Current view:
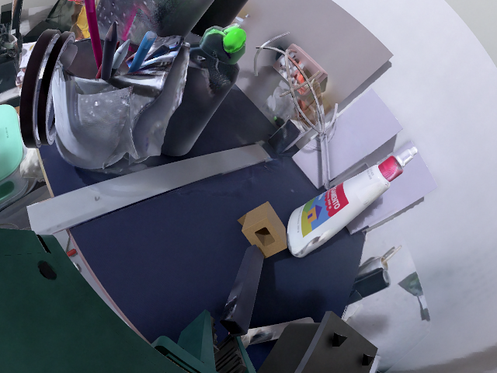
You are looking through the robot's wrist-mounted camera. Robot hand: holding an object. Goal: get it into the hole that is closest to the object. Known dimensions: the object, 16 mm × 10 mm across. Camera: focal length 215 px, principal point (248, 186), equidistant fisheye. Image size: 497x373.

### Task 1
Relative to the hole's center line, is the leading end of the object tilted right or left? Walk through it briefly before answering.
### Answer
Leading end at (255, 252)
50 mm back along its center line: (245, 286)
If it were straight, that would be at (249, 289)
The difference has a component of 4.2 px left
At about 1.39 px/mm, that's 4.2 / 1.39 = 3.0 mm
Its back end leans asin(3.0 / 50) = 3° that way, so its leading end points right
So: Right

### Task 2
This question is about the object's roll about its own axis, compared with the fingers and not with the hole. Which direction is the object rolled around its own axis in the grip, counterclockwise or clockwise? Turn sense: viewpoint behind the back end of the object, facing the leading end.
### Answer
Clockwise

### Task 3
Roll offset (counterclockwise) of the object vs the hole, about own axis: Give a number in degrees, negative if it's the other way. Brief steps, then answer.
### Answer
Across its leading end, its midline runs from (250, 245) to (260, 258)
Matched to the hole, that would run from (250, 245) to (260, 258)
So it's rolled about 0°
So: 0

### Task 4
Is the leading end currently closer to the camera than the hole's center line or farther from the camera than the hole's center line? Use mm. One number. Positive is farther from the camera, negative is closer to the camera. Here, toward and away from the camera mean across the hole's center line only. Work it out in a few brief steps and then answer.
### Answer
Leading end at (255, 252), hole at (265, 237)
Gap along the axis ≈ 9.7 mm
Pushed straight in, it lands at (256, 246)
Its miss has a component of 10.6 px farther from the camera
Scale that way ≈ 0.9 px/mm
Offset = 10.6 / 0.9 = 11.8 mm
So: 11.8

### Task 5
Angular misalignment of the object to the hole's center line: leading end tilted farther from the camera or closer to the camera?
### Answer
Farther

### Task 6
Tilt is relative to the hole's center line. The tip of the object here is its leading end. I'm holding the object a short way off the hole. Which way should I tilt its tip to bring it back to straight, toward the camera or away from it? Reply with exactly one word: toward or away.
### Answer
toward

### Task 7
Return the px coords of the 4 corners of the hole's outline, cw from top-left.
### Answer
(254, 232), (265, 226), (275, 241), (264, 247)

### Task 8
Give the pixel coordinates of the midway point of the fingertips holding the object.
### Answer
(210, 335)

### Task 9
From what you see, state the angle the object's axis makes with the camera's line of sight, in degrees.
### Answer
31°

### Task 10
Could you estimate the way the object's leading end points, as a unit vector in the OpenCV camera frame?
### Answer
[0.17, -0.22, 0.96]
